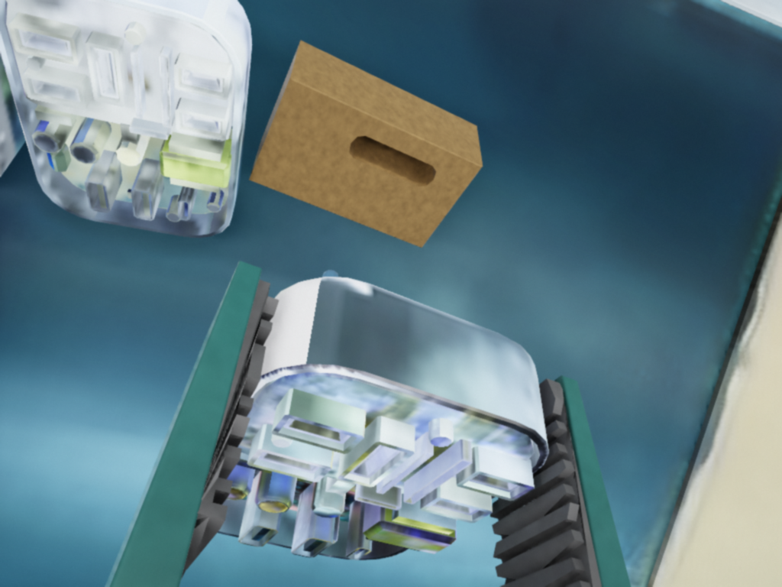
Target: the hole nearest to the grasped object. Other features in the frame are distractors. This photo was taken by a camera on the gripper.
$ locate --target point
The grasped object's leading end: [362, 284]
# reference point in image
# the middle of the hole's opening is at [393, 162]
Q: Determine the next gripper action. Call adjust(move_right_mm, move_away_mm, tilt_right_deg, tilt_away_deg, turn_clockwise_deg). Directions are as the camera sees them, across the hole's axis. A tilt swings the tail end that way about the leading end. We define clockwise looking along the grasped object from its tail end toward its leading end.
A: adjust(6.9, -17.9, 1, -1, -1)
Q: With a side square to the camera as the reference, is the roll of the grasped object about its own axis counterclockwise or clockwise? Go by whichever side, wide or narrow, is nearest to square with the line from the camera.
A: Clockwise
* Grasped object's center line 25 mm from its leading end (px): [355, 357]
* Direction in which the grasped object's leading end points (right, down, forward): [0.04, -0.74, 0.67]
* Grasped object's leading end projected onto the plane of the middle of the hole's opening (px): [368, 208]
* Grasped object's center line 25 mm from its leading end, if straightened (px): [357, 357]
